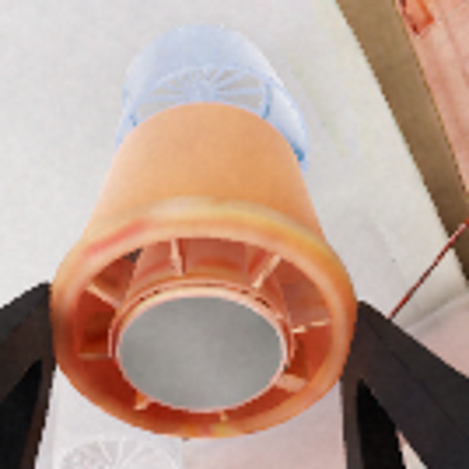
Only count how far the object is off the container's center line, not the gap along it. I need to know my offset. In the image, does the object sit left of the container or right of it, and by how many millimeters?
Left of it, 3.9 mm
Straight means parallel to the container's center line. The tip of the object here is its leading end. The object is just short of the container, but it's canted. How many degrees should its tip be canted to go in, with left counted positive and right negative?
+5.7°
